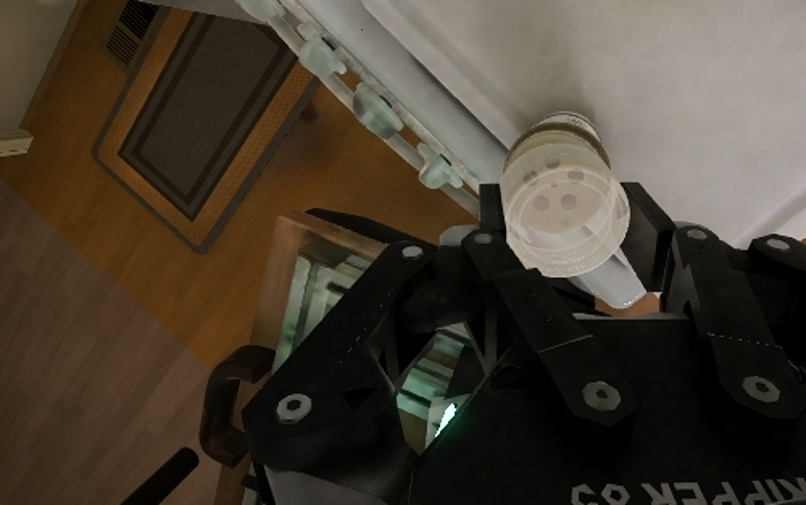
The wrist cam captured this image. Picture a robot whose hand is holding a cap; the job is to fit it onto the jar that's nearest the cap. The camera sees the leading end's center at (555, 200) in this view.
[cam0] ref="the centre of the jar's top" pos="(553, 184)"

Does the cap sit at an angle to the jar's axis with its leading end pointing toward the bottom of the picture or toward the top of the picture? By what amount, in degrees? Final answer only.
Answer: 12° up
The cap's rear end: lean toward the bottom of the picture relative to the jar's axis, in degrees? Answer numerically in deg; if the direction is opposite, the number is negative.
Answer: +12
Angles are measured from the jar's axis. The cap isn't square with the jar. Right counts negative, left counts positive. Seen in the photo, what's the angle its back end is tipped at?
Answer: -13°
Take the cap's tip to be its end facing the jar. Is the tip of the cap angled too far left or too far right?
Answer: Too far left
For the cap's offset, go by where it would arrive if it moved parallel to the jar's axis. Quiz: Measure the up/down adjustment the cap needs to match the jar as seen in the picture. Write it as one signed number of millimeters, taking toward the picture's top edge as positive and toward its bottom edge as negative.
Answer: +4.2 mm
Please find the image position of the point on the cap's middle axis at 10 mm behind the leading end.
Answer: (560, 212)
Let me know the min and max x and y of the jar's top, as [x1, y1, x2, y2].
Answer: [502, 132, 606, 233]
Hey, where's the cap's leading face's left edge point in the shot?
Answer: (495, 203)
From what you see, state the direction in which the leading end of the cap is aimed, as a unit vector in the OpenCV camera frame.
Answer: [-0.04, -0.42, 0.91]
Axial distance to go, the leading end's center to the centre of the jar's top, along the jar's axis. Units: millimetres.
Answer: Hard to tell from nearly end-on: roughly 1 to 20 mm. A side view would help.
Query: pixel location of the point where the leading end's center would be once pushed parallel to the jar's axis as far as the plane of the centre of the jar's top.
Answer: (556, 195)
